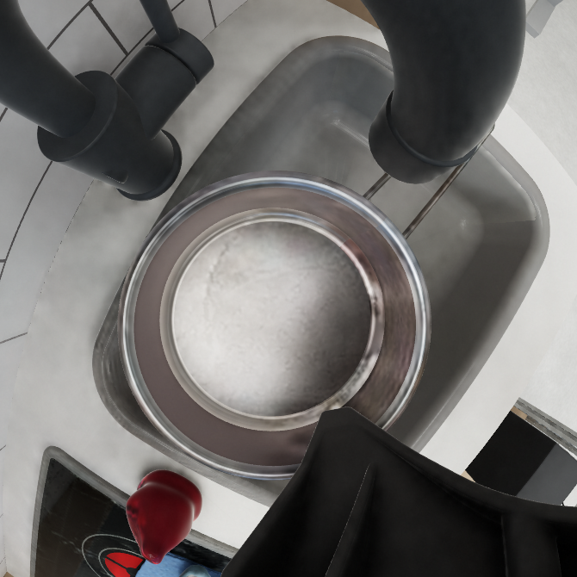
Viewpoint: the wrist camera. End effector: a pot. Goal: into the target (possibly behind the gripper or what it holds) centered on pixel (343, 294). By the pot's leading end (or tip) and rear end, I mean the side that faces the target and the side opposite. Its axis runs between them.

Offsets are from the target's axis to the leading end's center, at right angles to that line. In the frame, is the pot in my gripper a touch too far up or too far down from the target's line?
down
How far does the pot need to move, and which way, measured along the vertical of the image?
8.9 mm toward the top
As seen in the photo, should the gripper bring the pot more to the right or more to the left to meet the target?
It should bring it more to the right.
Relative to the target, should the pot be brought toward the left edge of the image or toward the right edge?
It should be brought toward the right edge.
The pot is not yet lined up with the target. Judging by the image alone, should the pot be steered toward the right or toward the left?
Toward the right
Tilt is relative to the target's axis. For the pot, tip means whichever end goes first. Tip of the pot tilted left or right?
Left
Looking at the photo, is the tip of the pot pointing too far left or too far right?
It's pointing too far left.
